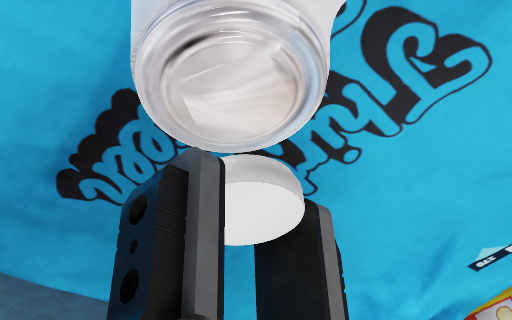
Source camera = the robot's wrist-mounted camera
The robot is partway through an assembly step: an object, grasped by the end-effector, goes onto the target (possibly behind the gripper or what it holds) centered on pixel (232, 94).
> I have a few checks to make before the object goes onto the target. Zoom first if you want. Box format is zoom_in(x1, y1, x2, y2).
zoom_in(90, 0, 380, 290)
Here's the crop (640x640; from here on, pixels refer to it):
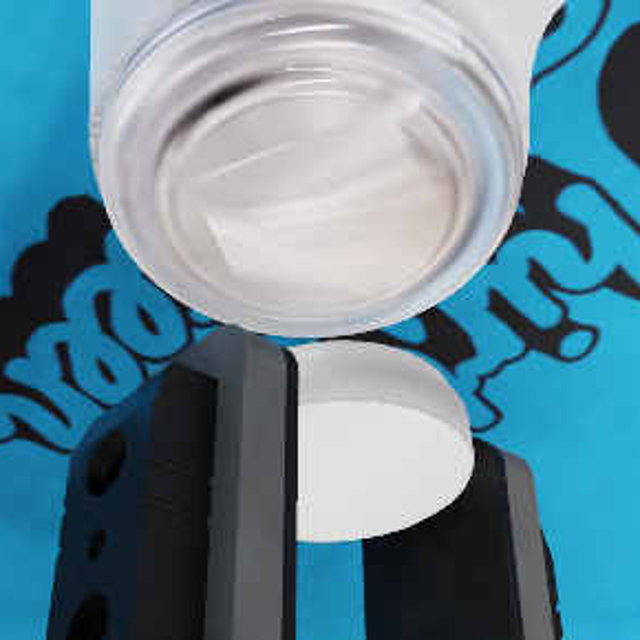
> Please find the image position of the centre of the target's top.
[315, 208]
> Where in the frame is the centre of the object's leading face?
[332, 414]
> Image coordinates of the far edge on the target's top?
[320, 318]
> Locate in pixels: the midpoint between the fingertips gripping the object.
[334, 477]
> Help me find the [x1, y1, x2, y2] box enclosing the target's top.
[161, 77, 467, 317]
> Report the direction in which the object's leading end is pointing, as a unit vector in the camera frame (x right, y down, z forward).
[-0.08, -0.80, 0.59]
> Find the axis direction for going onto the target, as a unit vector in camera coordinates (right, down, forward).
[-0.06, -0.73, 0.68]
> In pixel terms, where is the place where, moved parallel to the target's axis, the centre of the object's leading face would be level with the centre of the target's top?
[323, 225]
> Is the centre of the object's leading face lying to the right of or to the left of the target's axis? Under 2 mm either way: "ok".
ok
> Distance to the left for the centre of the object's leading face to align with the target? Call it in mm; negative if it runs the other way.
1.0
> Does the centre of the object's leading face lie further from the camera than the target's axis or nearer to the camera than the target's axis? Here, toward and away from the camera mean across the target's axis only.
Further
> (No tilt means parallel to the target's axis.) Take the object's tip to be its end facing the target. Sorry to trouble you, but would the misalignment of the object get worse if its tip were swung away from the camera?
No
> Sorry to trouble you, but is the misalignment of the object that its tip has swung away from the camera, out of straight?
No
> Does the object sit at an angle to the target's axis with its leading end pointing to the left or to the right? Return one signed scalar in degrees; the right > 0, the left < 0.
-1
